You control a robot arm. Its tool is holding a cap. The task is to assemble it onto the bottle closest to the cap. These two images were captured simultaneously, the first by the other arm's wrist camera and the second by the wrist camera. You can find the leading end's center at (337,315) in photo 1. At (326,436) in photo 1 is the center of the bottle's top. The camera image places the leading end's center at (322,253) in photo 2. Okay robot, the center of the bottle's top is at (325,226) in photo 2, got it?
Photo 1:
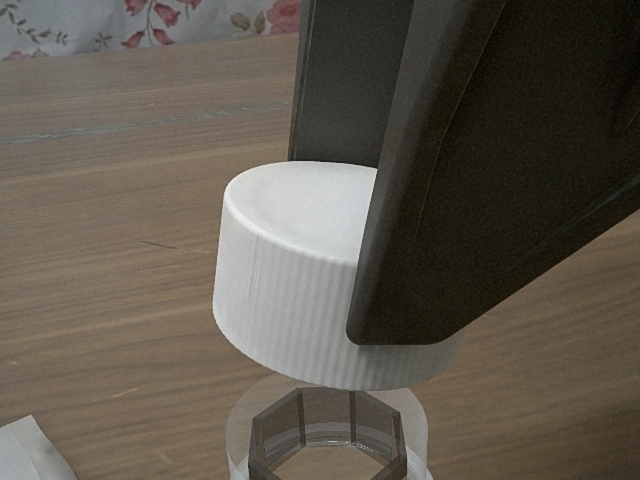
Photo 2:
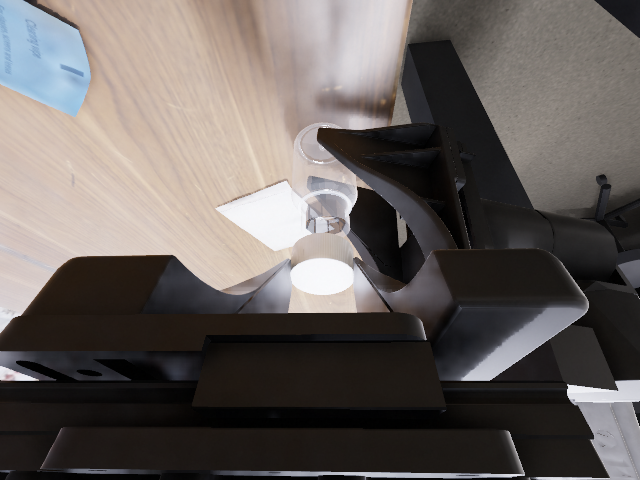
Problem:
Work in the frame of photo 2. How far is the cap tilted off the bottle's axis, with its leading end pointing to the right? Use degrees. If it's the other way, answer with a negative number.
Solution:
1
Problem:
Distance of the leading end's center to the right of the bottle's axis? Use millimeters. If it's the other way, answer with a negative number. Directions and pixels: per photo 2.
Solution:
-2.1
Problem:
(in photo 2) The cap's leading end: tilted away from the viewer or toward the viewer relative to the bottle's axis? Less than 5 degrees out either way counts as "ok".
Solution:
Away
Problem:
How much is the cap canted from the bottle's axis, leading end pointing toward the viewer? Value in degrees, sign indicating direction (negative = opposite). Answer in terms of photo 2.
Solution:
-11
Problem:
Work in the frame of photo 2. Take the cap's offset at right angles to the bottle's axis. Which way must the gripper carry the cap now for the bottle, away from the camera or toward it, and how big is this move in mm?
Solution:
Away from the camera, 2.9 mm.
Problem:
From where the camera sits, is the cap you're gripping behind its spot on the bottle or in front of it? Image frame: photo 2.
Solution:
In front
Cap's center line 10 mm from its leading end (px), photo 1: (348,255)
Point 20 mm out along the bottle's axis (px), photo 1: (322,333)
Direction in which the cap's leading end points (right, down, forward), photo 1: [-0.15, 0.90, 0.41]
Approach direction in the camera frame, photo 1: [0.04, 0.88, 0.47]
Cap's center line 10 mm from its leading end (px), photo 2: (322,266)
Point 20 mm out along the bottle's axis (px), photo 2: (325,253)
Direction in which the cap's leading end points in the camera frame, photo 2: [0.01, -0.75, 0.66]
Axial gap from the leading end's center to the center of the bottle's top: 21.2 mm
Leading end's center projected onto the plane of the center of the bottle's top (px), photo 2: (321,223)
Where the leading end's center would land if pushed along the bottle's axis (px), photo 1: (341,423)
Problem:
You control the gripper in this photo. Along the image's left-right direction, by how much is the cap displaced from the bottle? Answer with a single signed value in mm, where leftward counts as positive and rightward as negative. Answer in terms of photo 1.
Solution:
-2.4 mm
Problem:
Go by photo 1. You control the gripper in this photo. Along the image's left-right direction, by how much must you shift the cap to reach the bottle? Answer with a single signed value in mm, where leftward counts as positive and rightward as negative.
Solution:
+2.4 mm
